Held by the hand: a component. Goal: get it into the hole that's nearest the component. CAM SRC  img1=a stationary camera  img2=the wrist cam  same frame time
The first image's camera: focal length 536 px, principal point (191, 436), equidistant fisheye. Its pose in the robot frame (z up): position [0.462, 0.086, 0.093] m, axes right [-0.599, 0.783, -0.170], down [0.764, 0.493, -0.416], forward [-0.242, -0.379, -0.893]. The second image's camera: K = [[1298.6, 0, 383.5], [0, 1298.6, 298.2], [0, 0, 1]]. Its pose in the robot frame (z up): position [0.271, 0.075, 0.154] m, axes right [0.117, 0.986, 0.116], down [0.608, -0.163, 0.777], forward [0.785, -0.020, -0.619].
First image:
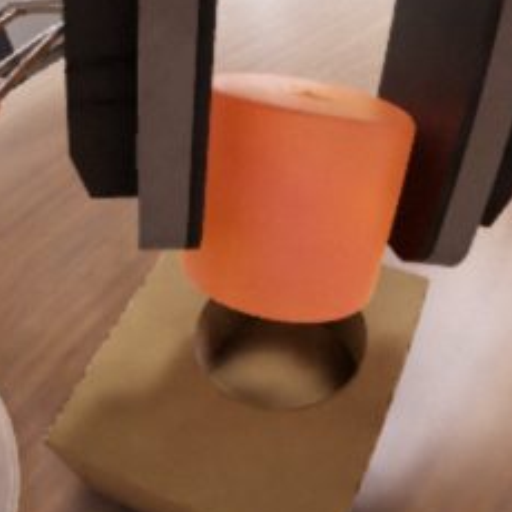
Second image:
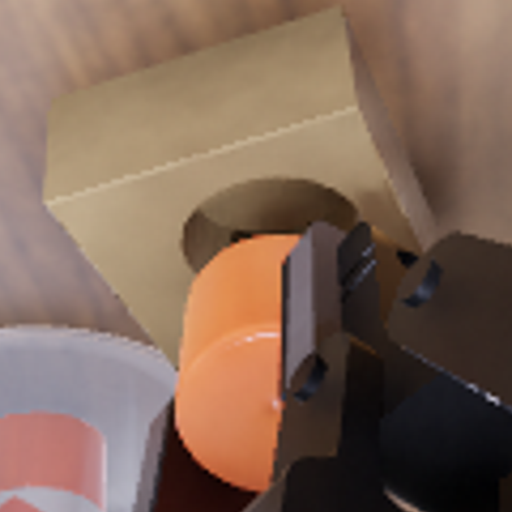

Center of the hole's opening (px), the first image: (280, 331)
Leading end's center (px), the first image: (277, 266)
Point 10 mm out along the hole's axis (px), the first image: (278, 291)
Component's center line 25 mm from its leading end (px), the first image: (306, 91)
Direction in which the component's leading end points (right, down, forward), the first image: [-0.06, 0.67, 0.74]
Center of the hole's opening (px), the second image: (274, 241)
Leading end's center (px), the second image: (280, 317)
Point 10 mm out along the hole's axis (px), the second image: (278, 292)
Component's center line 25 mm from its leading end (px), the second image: (278, 416)
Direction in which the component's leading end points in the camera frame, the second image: [-0.06, -0.50, 0.87]
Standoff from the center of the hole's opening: 15 mm
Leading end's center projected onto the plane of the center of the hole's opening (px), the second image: (273, 240)
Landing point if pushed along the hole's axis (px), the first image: (281, 329)
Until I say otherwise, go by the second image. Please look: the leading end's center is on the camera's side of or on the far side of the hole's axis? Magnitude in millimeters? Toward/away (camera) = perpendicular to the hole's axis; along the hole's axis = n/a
0 mm
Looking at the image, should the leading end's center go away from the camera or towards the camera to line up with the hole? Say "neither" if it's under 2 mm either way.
neither
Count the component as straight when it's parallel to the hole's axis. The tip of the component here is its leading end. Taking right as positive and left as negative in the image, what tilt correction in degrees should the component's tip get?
-3°
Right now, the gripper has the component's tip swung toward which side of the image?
Right
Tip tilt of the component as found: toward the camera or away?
As found, the tip is tilted 22° away from the camera.
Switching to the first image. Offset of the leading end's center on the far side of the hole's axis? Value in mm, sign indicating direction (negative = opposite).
0
